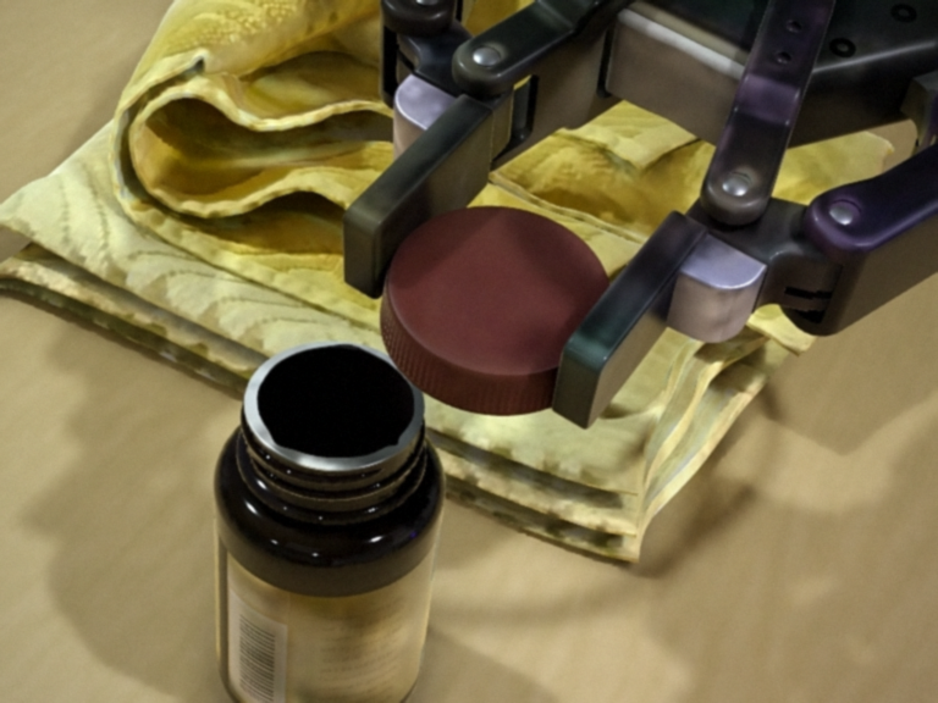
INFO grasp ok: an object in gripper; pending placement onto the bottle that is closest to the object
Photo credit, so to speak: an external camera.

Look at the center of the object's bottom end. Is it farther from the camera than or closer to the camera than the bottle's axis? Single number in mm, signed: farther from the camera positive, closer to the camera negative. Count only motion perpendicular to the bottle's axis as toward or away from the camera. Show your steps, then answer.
Leading end at [493, 324], bottle at [335, 401]
Gap along the axis ≈ 25.6 mm
Pushed straight on, it lands at [479, 421]
Its miss has a component of 5.3 px closer to the camera
Scale that way ≈ 3.7 px/mm
Offset = 5.3 / 3.7 = 1.4 mm
So: -1.4

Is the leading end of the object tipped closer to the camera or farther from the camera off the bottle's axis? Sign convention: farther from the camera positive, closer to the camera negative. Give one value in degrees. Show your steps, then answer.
If it were straight, the object would be seen about 48° from end-on
It's seen about 40° from end-on
Its rear end leans 48 - 40 = 8° closer to the camera, so its leading end points farther from the camera
So: 8

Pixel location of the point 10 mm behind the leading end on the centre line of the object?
[499, 288]

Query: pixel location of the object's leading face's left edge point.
[379, 312]

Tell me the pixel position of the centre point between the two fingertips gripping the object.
[462, 329]

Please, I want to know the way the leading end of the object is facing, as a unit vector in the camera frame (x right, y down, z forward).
[-0.09, 0.62, 0.78]

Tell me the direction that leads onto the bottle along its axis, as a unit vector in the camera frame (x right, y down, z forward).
[-0.10, 0.72, 0.68]
